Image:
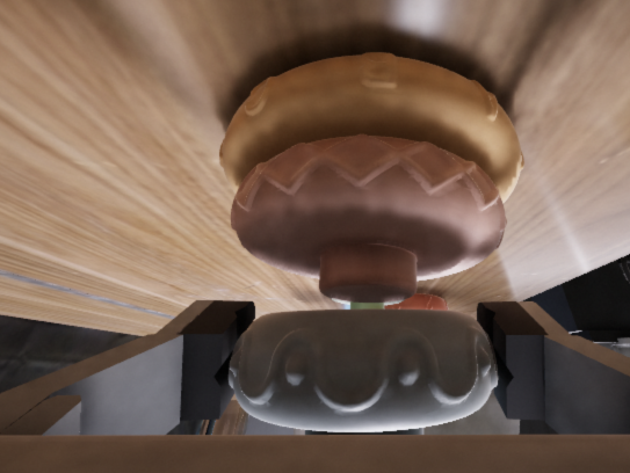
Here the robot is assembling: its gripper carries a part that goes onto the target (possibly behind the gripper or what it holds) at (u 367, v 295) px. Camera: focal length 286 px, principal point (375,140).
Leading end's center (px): (365,314)
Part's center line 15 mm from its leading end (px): (365,388)
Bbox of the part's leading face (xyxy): [255, 307, 472, 317]
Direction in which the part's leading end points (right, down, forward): [-0.01, -0.83, 0.55]
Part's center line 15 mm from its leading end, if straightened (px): (363,388)

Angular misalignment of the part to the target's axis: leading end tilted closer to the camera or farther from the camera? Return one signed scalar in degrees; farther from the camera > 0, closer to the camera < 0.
-5

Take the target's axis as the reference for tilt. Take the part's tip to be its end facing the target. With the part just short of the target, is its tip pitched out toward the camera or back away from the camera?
Out toward the camera

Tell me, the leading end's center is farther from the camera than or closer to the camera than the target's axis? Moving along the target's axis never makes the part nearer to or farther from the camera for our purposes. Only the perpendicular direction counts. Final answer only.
Farther

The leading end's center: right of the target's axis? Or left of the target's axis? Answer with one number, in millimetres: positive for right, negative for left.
-0.4

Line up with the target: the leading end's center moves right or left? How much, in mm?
0.4 mm right
